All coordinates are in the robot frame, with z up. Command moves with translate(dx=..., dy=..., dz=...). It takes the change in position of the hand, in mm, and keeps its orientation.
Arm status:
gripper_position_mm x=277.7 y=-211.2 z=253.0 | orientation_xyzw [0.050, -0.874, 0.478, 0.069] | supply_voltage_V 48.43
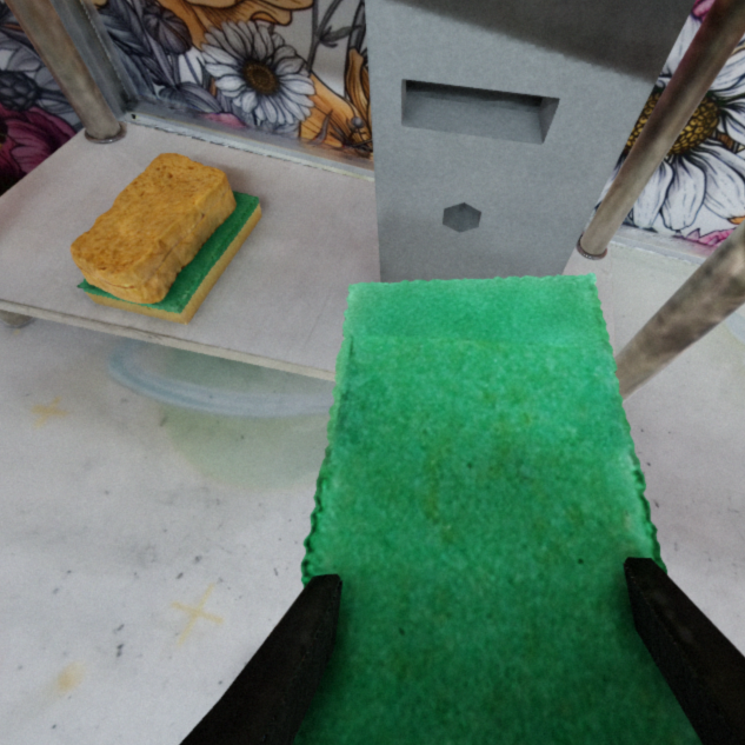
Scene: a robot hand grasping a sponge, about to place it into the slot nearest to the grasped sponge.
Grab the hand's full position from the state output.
x=277.7 y=-211.2 z=253.0
